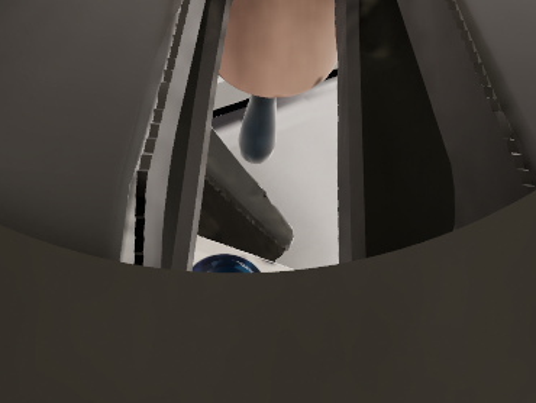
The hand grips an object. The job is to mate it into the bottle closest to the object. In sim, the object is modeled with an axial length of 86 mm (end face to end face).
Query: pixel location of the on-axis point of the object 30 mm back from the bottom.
(275, 13)

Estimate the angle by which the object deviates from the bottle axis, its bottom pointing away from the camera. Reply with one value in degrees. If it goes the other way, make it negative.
5.9

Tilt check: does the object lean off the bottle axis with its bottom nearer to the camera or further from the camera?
further

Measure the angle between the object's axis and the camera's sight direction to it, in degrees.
30.0°

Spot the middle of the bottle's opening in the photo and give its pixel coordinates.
(225, 290)

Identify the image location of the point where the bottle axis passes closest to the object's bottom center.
(232, 237)

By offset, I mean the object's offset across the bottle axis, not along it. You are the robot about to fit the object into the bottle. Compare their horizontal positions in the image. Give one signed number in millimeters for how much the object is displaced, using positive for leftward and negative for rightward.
-1.4 mm

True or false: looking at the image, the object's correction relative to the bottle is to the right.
False

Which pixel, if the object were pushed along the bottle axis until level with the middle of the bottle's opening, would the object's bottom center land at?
(247, 207)

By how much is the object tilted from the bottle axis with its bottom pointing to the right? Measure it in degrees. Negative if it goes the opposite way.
0.1

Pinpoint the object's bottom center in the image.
(255, 152)

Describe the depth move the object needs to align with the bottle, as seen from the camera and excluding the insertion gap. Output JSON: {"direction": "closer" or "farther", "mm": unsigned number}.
{"direction": "closer", "mm": 12.5}

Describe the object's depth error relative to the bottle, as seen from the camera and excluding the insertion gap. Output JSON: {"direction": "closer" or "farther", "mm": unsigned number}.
{"direction": "farther", "mm": 12.5}
